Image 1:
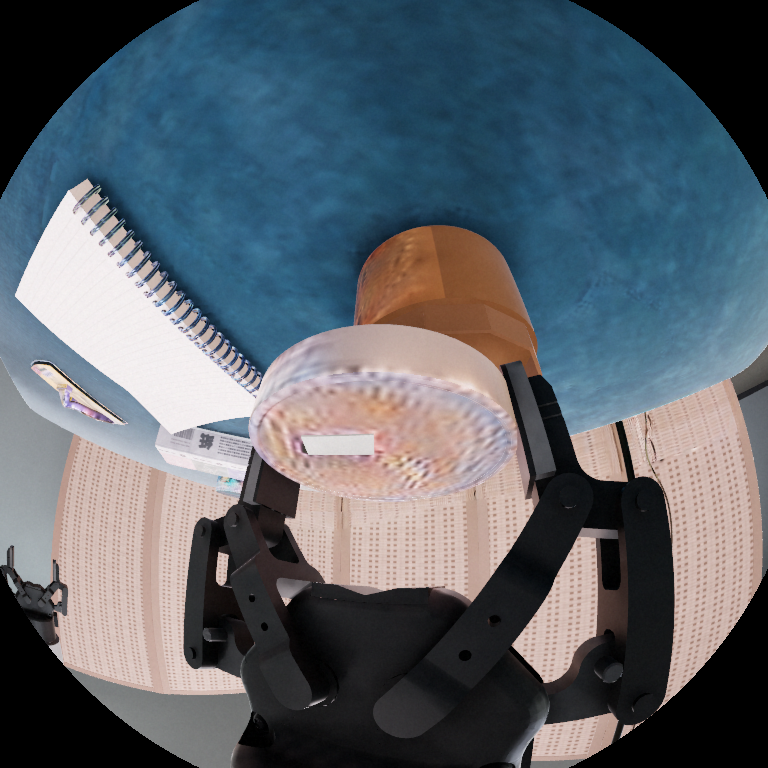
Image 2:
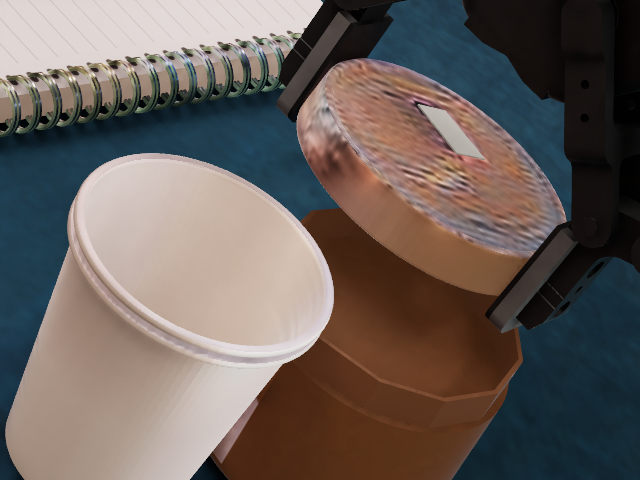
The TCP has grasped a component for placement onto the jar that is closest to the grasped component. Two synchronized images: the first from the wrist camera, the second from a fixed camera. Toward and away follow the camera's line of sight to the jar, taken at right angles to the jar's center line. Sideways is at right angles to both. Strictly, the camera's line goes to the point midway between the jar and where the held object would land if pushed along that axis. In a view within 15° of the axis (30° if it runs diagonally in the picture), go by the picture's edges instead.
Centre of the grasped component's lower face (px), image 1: (384, 422)
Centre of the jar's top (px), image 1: (448, 391)
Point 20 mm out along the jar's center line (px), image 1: (453, 439)
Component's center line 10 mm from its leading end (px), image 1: (383, 449)
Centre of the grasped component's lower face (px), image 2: (419, 193)
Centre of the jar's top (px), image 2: (403, 300)
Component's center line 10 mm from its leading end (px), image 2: (438, 167)
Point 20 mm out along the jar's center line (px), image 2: (434, 250)
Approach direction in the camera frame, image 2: [-0.42, 0.70, 0.58]
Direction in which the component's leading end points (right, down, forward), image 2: [-0.53, 0.71, 0.46]
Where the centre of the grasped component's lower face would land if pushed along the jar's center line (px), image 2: (392, 236)
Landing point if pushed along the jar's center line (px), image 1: (384, 378)
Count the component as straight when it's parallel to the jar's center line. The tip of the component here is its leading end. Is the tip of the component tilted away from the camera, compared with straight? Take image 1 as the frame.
Yes
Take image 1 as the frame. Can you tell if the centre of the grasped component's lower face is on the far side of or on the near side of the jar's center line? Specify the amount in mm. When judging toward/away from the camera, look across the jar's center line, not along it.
Near side, 13.2 mm
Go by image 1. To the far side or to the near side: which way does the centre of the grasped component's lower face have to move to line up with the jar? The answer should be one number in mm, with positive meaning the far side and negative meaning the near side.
13.2
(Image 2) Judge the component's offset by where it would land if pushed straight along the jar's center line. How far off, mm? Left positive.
12.3 mm
